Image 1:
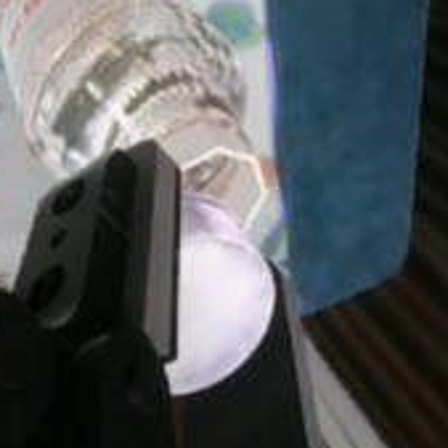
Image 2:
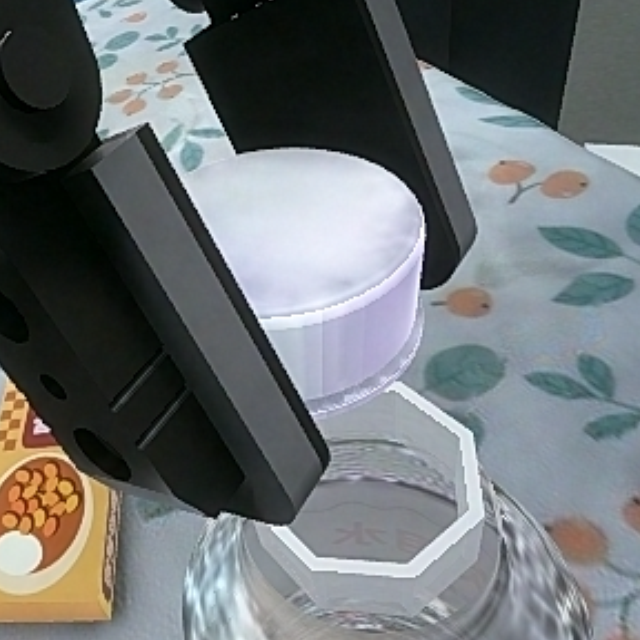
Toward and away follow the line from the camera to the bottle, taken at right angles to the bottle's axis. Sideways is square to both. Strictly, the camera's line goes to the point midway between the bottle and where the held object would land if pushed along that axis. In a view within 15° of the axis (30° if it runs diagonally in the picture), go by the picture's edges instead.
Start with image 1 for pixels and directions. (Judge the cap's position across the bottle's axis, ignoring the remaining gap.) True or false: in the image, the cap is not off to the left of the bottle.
False
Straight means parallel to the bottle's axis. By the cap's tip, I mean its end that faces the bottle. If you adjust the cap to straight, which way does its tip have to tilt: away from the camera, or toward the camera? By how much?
Toward the camera, 6 degrees
